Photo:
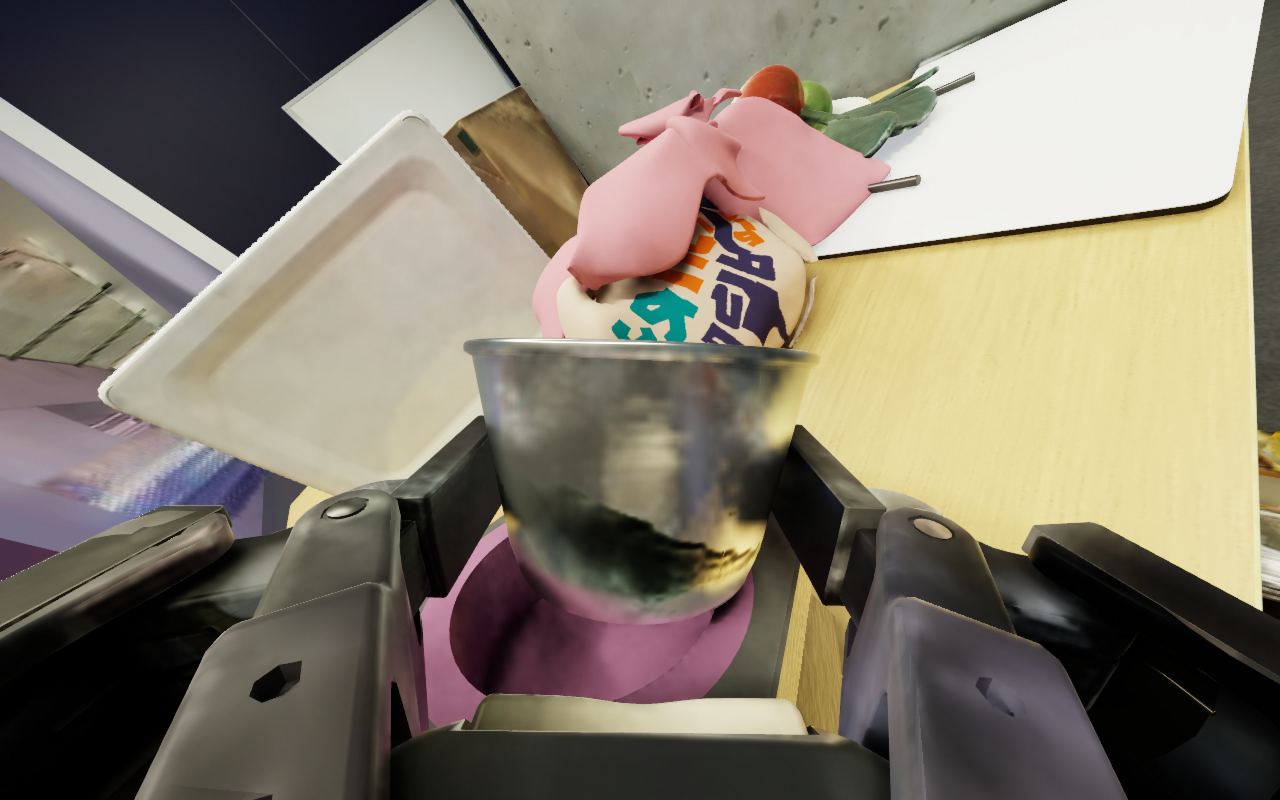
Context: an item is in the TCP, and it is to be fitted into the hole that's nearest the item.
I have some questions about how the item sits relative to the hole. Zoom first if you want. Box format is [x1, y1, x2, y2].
[400, 40, 1160, 800]
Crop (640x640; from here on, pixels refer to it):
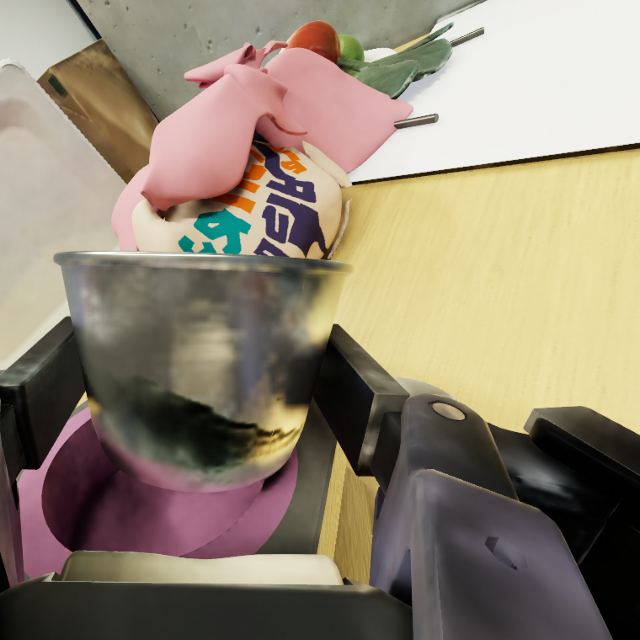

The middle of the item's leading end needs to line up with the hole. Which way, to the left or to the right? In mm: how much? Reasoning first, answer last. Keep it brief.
Leading end at [197, 432], hole at [159, 447]
Gap along the axis ≈ 7.9 mm
Pushed straight in, it lands at [200, 452]
Its miss has a component of 39.1 px to the right
Scale that way ≈ 3.12 px/mm
Offset = 39.1 / 3.12 = 12.5 mm
=> Left, 12.5 mm

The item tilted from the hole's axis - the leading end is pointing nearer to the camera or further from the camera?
Nearer

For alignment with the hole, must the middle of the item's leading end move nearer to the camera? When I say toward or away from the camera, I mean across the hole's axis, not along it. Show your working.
Leading end at [197, 432], hole at [159, 447]
Gap along the axis ≈ 7.9 mm
Pushed straight in, it lands at [200, 452]
Its miss has a component of 15.0 px nearer to the camera
Scale that way ≈ 2.22 px/mm
Offset = 15.0 / 2.22 = 6.8 mm
=> No

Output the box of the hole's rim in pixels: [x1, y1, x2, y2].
[42, 387, 270, 564]

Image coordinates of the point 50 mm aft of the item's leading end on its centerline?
[203, 270]

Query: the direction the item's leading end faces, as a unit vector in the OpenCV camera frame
[-0.04, 0.99, 0.09]

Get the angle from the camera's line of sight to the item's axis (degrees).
62°

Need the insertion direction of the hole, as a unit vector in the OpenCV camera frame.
[0.12, 0.95, 0.29]

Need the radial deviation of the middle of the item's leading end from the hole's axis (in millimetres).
14.2 mm
